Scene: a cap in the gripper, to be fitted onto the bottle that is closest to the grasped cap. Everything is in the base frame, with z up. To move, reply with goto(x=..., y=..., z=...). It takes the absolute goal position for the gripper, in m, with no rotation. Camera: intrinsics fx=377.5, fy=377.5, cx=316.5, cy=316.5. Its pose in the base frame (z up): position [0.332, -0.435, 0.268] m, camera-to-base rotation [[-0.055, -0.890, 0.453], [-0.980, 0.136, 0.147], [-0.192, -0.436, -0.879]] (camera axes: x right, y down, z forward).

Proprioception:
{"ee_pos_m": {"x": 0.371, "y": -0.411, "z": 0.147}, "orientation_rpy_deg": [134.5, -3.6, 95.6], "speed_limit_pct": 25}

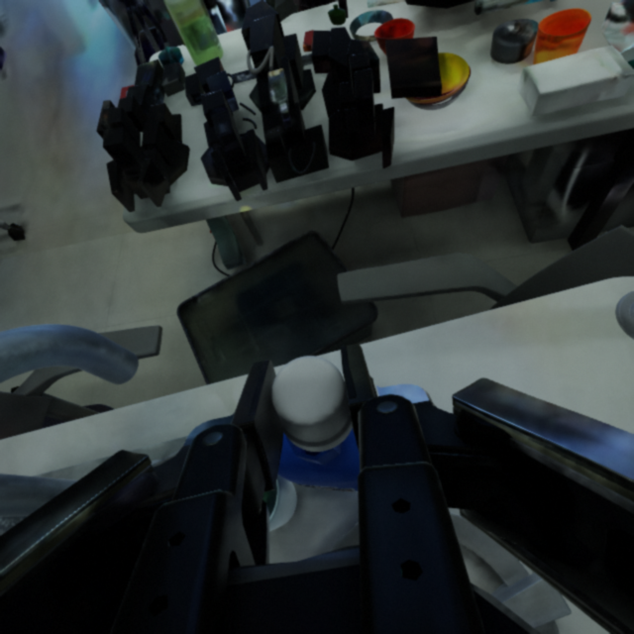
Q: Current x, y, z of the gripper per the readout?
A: {"x": 0.371, "y": -0.411, "z": 0.147}
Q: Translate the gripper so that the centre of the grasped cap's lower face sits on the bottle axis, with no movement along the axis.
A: goto(x=0.368, y=-0.405, z=0.147)
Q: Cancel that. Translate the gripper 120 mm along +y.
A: goto(x=0.371, y=-0.291, z=0.147)
